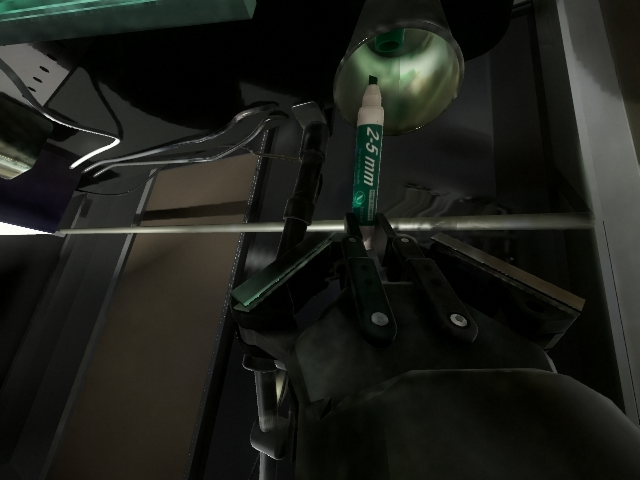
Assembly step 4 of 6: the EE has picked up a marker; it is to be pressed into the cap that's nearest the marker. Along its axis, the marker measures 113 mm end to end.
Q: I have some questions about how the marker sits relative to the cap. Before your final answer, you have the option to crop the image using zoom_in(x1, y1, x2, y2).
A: zoom_in(330, 0, 440, 110)
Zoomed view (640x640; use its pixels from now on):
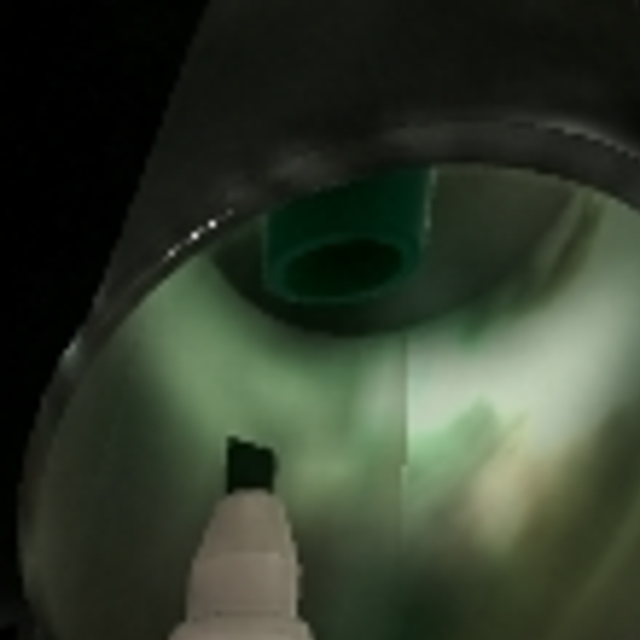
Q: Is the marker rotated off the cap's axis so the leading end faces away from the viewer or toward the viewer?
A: Away
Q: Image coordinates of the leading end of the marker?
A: (247, 438)
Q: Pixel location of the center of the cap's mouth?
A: (341, 269)
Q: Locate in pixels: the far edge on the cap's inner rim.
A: (338, 296)
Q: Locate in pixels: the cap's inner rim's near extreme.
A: (345, 240)
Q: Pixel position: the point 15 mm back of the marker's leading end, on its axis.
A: (237, 589)
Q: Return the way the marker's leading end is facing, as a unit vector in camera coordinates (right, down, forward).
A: [0.03, -0.98, -0.21]
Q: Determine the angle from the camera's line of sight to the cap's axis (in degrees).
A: 69 deg
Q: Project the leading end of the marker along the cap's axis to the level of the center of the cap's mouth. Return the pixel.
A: (256, 279)
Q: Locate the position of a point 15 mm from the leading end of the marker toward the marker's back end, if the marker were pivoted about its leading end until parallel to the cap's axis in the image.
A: (239, 593)
